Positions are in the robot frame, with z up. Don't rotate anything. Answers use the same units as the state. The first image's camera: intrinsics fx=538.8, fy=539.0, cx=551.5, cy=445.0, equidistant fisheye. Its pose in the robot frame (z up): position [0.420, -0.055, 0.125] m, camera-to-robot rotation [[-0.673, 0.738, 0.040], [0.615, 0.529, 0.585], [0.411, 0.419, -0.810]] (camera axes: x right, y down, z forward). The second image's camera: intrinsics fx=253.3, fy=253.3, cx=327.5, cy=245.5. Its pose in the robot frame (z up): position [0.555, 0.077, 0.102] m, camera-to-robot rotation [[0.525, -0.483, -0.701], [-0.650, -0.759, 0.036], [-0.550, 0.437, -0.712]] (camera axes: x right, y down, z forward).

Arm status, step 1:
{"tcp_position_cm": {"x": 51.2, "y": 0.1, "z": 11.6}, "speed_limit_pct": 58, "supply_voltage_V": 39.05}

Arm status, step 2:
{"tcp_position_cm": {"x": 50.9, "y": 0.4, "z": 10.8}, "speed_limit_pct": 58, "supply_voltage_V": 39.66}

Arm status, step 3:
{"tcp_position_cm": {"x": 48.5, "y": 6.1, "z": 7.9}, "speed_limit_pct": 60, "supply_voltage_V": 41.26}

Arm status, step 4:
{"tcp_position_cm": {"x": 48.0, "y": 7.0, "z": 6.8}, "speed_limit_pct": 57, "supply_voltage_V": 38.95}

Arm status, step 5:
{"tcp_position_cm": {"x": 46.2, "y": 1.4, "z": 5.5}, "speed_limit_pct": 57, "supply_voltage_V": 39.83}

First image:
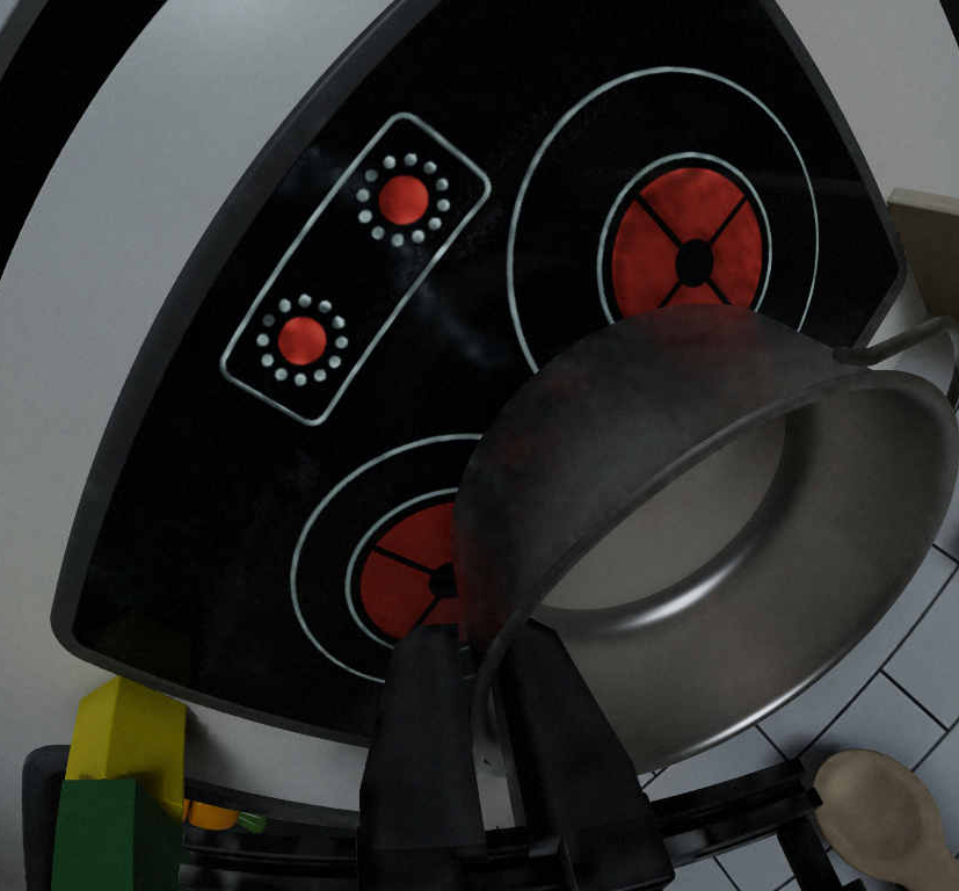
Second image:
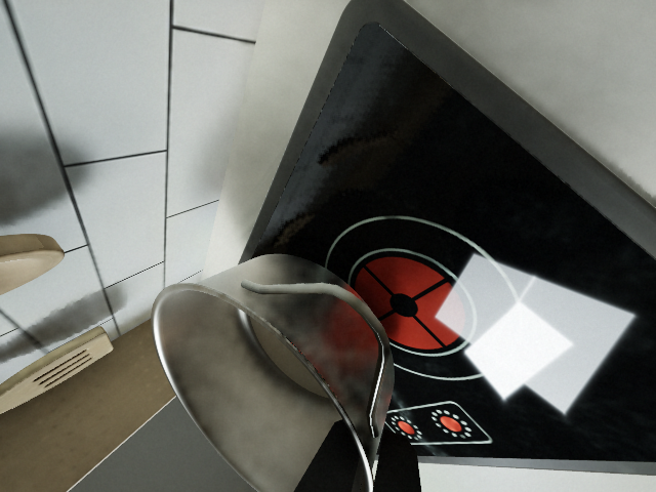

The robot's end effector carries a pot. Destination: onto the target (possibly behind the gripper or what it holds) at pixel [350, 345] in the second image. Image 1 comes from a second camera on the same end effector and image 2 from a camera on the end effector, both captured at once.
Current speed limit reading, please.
57%
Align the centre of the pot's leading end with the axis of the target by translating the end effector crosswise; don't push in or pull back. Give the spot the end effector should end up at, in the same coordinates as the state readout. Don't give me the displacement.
{"x": 46.3, "y": -1.1, "z": 5.5}
